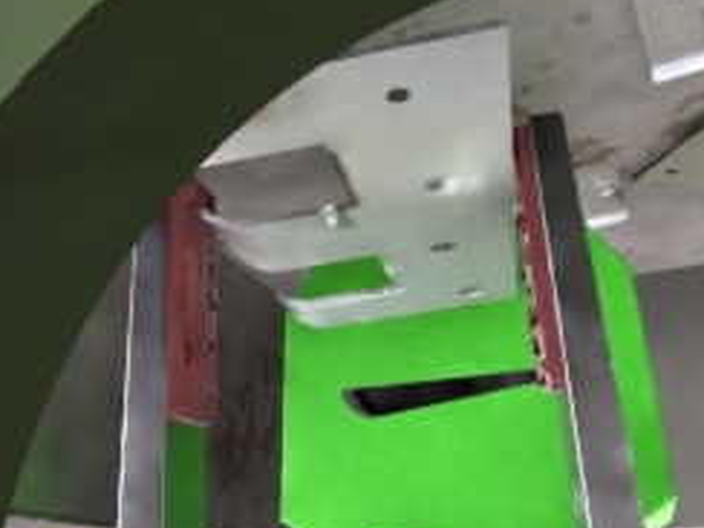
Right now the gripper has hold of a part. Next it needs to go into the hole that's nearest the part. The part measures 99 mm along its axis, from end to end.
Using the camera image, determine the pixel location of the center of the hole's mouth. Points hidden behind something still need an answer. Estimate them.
(455, 393)
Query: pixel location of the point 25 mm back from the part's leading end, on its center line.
(386, 275)
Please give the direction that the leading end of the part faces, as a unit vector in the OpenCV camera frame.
[0.19, 0.42, 0.89]
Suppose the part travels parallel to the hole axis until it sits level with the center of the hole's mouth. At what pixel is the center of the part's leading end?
(430, 341)
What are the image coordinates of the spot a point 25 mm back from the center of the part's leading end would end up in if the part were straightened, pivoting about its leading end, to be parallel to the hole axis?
(369, 273)
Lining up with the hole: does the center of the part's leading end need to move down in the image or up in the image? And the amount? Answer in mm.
down, 13.7 mm
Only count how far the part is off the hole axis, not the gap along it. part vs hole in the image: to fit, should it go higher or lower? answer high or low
low
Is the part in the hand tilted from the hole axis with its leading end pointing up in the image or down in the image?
up
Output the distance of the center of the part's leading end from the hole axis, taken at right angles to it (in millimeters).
14.9 mm
